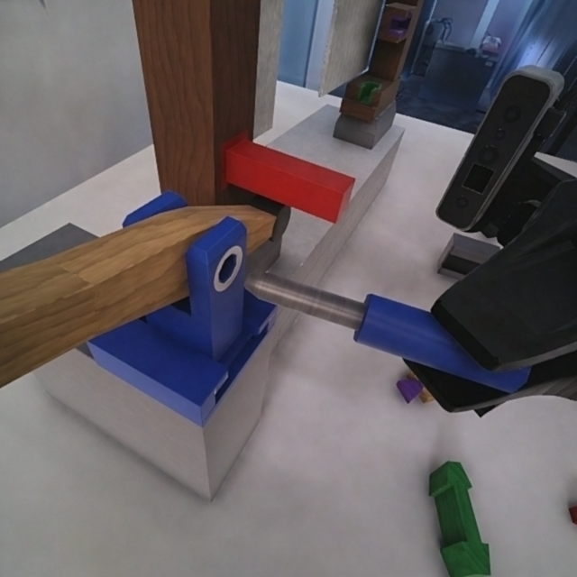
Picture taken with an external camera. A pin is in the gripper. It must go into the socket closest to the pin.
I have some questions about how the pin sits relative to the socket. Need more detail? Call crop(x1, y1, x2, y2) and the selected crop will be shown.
crop(190, 180, 350, 340)
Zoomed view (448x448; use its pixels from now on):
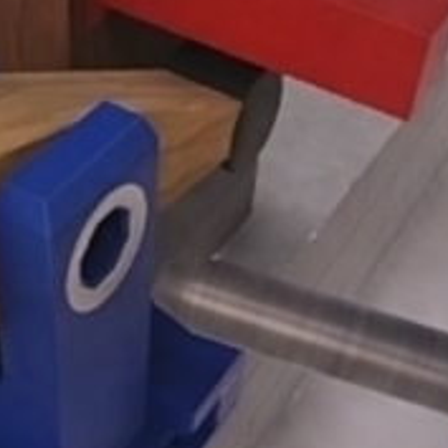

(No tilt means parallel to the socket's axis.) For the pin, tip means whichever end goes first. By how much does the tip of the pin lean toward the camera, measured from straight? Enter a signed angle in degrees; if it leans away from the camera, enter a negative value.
7.6°

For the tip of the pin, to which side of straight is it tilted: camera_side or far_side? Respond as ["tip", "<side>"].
["tip", "camera_side"]

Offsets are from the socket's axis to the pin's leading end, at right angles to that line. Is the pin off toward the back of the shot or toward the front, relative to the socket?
Toward the front

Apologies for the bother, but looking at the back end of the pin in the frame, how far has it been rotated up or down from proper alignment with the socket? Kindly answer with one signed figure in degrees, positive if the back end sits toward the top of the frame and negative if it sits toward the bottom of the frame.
+7.9°

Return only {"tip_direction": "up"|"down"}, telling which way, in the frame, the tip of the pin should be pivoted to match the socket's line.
{"tip_direction": "up"}

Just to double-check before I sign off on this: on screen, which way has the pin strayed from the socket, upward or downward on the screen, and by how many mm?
Downward, 0.8 mm

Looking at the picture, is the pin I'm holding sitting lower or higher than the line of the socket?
lower

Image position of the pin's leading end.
(159, 281)

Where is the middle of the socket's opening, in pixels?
(107, 248)

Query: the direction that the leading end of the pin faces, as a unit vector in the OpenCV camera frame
[-0.95, -0.30, 0.09]

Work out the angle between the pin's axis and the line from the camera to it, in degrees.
77.9°

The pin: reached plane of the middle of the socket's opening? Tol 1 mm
no

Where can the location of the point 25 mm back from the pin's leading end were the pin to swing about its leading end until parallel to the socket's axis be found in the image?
(378, 387)

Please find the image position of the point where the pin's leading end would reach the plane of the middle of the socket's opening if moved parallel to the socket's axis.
(94, 249)

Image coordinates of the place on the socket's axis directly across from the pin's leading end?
(171, 278)

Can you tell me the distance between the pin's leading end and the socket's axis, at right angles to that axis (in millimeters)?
3.1 mm
